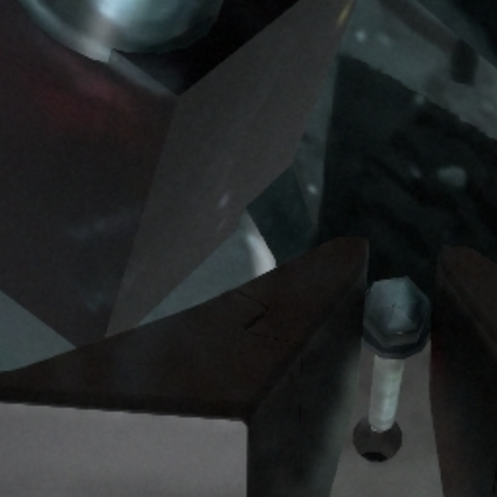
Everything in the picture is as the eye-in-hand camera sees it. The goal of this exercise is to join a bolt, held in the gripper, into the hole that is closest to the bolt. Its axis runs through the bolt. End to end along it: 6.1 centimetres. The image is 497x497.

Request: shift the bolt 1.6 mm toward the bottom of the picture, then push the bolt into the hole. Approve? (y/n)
Yes. It's already straight, so go ahead.
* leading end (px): [381, 419]
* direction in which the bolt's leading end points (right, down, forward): [-0.05, 0.23, 0.97]
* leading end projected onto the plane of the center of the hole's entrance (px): [380, 428]
